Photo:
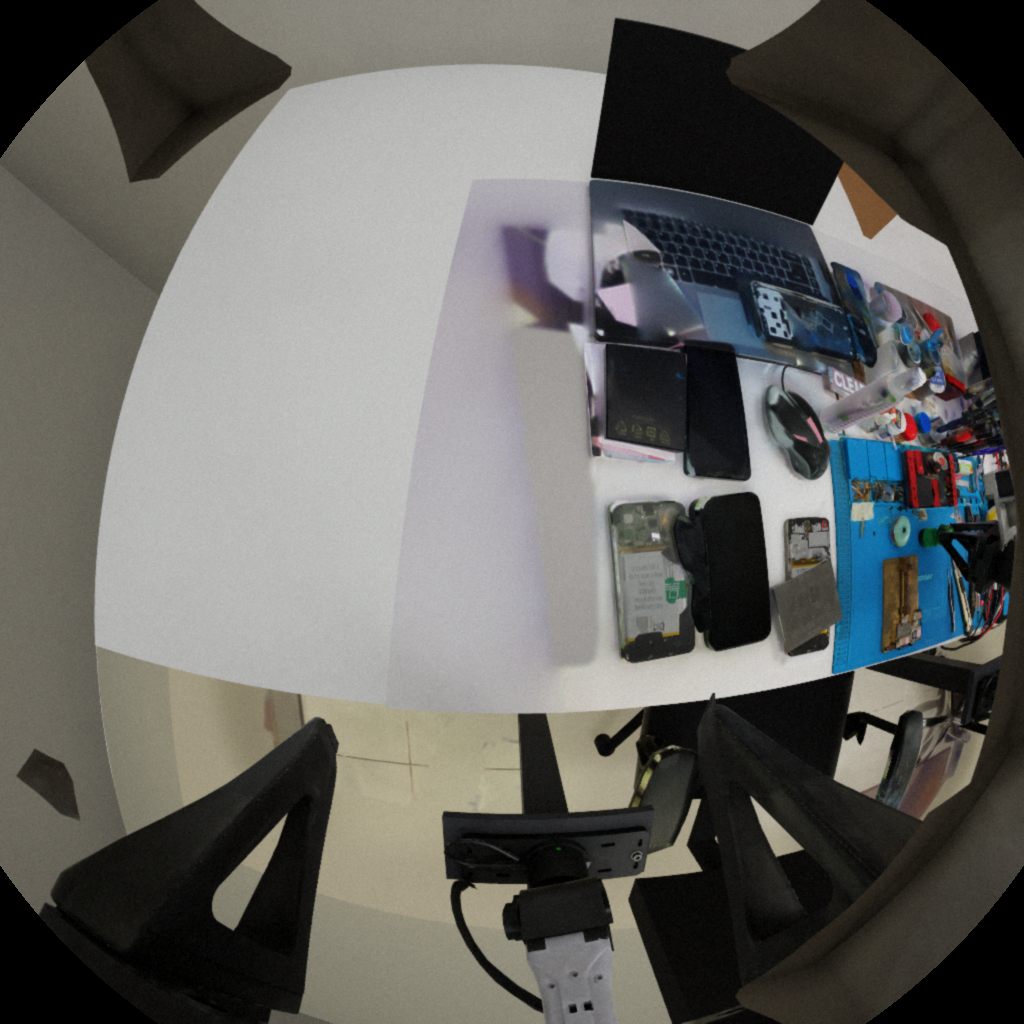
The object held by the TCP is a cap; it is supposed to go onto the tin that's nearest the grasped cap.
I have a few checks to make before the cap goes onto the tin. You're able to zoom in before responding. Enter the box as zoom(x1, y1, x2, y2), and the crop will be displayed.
zoom(900, 480, 1000, 580)
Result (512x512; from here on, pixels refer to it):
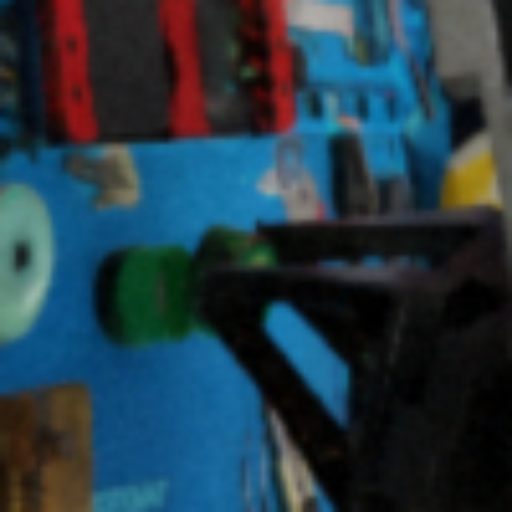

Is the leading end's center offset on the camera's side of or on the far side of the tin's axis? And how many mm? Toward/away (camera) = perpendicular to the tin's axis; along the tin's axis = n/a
Hard to tell from this view: probably between 6.0 mm to the camera's side and 7.0 mm to the far side. I'd look again from closer, or from another side.

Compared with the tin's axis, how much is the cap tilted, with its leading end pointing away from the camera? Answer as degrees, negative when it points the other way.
-4

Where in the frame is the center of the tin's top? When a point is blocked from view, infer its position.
(177,292)

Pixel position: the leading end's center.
(209,279)

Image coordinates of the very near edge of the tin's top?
(154,294)

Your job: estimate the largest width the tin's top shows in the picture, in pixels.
98

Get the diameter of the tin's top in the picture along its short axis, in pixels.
46

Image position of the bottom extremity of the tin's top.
(179,342)

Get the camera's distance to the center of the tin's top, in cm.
69.4 cm

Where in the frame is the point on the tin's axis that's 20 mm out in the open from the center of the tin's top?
(231,287)

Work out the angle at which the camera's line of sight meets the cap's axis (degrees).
62

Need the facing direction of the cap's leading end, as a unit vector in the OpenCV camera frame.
[-0.07, -0.16, 0.98]

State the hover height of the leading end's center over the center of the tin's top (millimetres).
10.1

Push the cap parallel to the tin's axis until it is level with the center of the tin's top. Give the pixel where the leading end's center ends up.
(182,281)
